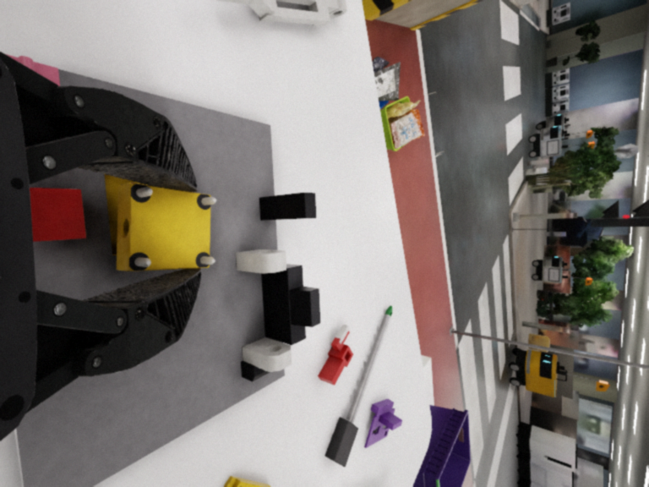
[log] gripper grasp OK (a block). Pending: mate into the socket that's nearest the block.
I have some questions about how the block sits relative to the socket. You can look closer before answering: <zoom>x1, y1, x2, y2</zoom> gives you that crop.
<zoom>70, 130, 260, 320</zoom>
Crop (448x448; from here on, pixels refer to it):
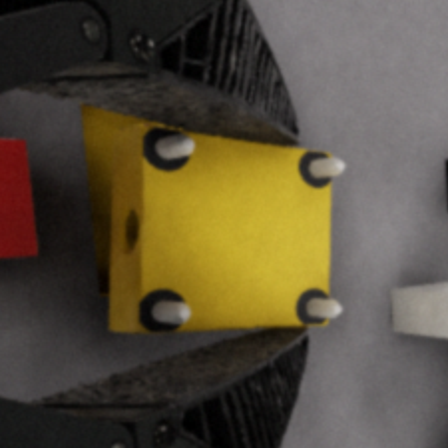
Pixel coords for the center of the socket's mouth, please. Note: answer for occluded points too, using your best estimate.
(194, 197)
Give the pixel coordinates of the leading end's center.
(210, 235)
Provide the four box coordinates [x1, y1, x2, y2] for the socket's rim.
[78, 97, 288, 299]
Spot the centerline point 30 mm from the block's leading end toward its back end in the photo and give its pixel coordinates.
(268, 233)
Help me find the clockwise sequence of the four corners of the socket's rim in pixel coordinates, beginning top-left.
(78, 97), (275, 112), (288, 278), (99, 299)
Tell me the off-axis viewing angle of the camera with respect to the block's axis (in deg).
23.4°
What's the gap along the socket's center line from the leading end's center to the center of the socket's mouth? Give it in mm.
8.8 mm
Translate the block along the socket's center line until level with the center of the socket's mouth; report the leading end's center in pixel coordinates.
(196, 236)
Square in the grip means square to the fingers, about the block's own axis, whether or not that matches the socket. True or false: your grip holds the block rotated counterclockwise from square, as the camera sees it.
False
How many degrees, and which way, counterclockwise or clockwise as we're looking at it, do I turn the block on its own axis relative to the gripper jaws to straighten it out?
3.8 degrees counterclockwise
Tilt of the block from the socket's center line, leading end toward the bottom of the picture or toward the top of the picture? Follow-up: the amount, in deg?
Down, 0.6°
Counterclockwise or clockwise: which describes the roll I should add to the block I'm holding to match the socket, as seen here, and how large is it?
Counterclockwise, 6.4°.
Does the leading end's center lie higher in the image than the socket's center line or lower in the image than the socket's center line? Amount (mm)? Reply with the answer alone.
Lower, 10.0 mm
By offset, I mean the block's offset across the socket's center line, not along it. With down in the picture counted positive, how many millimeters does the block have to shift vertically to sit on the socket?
-10.0 mm
